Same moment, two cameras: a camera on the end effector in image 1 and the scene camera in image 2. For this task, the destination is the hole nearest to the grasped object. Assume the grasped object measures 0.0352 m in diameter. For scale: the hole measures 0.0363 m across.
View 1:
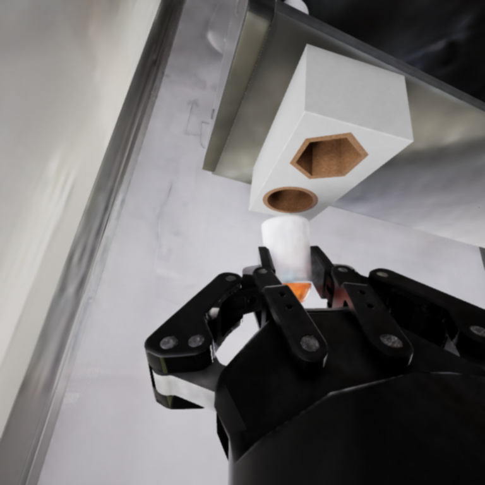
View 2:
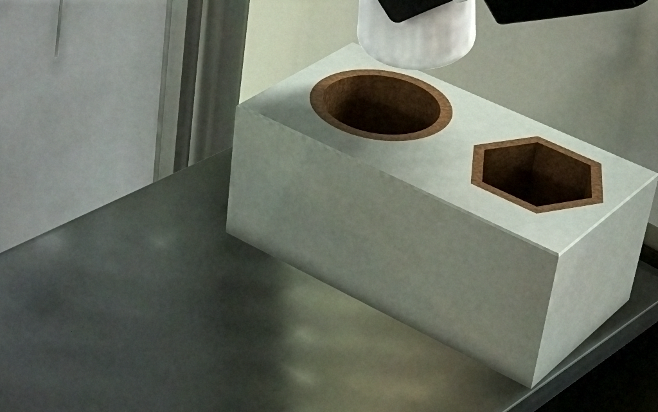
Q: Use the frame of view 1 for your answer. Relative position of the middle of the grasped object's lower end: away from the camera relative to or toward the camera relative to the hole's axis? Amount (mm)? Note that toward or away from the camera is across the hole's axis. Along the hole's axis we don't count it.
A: toward, 7.3 mm
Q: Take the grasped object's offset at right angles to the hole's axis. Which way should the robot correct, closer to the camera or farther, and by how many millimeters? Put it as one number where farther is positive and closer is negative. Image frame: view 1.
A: +7.3 mm
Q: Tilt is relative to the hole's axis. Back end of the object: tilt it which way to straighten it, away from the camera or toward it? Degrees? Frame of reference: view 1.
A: Toward the camera, 4.7°
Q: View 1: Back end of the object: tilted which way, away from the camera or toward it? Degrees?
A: Away from the camera, 4.7°
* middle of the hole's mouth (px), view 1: (289, 201)
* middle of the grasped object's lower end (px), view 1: (284, 222)
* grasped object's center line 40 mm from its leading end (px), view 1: (288, 275)
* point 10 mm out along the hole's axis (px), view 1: (289, 212)
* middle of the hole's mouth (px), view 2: (381, 103)
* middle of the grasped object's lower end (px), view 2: (416, 40)
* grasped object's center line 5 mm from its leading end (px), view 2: (416, 26)
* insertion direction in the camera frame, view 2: [-0.10, 0.84, 0.54]
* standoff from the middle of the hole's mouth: 22.0 mm
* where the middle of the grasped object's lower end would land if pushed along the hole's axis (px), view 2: (406, 104)
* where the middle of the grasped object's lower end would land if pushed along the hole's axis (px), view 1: (286, 196)
